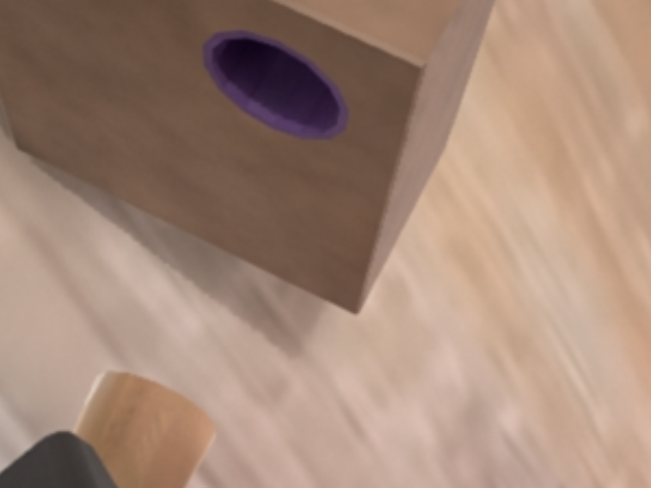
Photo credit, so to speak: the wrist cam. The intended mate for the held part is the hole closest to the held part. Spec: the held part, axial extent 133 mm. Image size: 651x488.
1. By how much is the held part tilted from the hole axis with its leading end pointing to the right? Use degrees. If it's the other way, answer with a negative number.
-3

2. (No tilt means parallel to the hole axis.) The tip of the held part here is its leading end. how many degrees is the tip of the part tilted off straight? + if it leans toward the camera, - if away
-5°

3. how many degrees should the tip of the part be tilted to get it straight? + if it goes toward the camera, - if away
+5°
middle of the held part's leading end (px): (156, 406)
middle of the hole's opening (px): (274, 87)
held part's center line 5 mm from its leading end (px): (131, 455)
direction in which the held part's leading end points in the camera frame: [0.38, -0.79, 0.48]
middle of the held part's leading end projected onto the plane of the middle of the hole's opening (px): (325, 115)
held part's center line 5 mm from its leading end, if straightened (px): (128, 454)
